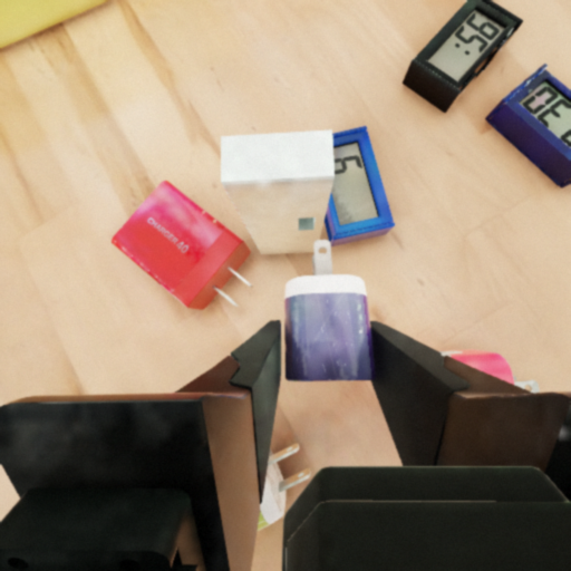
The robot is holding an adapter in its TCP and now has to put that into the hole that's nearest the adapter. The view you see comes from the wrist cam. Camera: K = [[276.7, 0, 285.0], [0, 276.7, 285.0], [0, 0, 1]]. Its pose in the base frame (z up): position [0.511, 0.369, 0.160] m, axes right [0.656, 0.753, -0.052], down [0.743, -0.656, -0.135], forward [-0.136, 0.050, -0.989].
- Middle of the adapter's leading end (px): (320, 247)
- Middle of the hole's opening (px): (306, 224)
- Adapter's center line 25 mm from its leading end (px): (324, 307)
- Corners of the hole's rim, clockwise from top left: (298, 218), (315, 217), (313, 229), (298, 230)
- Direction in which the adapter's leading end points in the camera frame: [-0.01, -0.95, 0.30]
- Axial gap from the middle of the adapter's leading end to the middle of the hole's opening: 10.9 mm
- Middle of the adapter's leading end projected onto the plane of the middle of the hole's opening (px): (319, 221)

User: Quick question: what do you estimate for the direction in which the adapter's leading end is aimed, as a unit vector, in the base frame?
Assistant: [-0.76, 0.63, -0.17]

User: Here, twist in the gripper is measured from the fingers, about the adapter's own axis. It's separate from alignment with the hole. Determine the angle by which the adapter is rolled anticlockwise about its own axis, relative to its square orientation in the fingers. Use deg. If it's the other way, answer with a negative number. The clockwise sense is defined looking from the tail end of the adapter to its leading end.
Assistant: -0.3

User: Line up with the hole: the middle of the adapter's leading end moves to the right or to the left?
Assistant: Left

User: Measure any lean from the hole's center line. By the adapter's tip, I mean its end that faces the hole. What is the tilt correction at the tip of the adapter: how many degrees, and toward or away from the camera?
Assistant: 9.9° toward the camera

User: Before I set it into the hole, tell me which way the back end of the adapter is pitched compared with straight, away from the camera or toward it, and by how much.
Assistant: Toward the camera by 9.9°

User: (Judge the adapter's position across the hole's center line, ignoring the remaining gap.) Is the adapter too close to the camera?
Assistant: Yes.

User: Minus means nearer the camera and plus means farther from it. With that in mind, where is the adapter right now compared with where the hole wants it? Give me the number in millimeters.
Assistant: -2.0 mm

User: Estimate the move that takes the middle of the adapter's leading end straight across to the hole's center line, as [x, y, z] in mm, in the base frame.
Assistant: [-3.3, -4.0, -2.3]
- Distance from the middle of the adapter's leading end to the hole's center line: 5.7 mm
